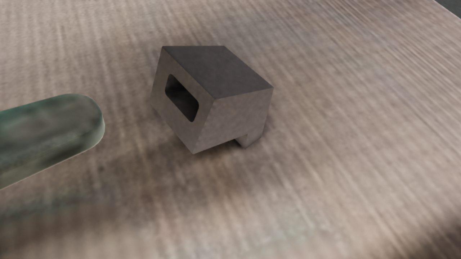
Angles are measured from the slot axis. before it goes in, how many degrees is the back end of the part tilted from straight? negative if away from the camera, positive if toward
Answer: -10°
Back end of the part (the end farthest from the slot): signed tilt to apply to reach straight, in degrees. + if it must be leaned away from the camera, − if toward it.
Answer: -10°
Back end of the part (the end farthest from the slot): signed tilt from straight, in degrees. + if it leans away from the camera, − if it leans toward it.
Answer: 10°
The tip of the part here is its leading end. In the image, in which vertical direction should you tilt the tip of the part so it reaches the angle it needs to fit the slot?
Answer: Down
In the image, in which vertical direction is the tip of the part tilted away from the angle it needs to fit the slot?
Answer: Up
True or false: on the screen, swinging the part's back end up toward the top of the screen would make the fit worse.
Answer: False
